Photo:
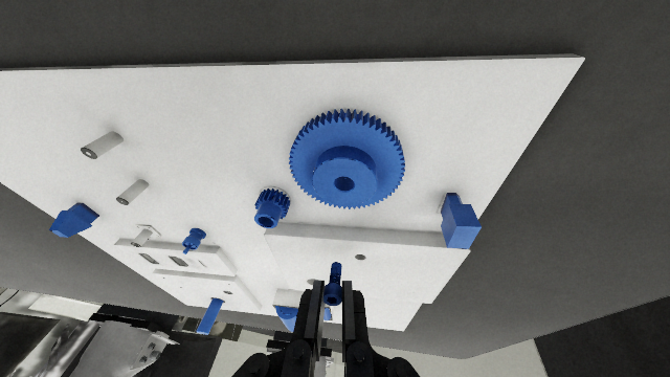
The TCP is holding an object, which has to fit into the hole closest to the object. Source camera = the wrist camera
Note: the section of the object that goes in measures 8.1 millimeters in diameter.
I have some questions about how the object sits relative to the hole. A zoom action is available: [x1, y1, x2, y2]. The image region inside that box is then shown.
[290, 210, 400, 320]
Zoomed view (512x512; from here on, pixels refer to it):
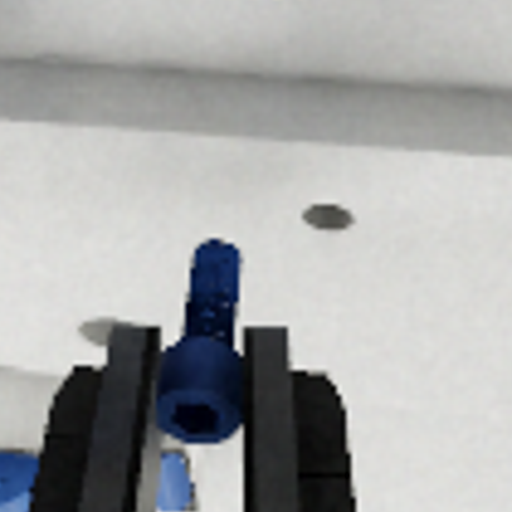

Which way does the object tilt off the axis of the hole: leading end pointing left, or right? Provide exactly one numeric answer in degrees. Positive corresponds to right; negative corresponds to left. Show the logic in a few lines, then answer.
Leading end at (217, 254)
20 mm back along its center line: (204, 363)
If it were straight, that would be at (203, 382)
The difference has a component of 1.7 px right
At about 6.83 px/mm, that's 1.7 / 6.83 = 0.2 mm
Its rear end leans asin(0.2 / 20) = 1° that way, so its leading end points left
Answer: -1

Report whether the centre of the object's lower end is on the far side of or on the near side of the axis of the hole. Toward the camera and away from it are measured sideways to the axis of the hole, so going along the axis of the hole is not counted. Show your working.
Leading end at (217, 254), hole at (328, 218)
Gap along the axis ≈ 10.7 mm
Pushed straight in, it lands at (224, 195)
Its miss has a component of 12.8 px to the near side
Scale that way ≈ 2.97 px/mm
Offset = 12.8 / 2.97 = 4.3 mm
Answer: Near side

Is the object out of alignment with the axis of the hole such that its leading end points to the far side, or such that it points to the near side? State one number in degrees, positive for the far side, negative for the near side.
15
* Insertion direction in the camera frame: [0.12, -0.69, 0.72]
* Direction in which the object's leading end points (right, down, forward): [0.10, -0.47, 0.87]
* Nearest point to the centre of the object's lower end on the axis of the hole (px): (326, 278)
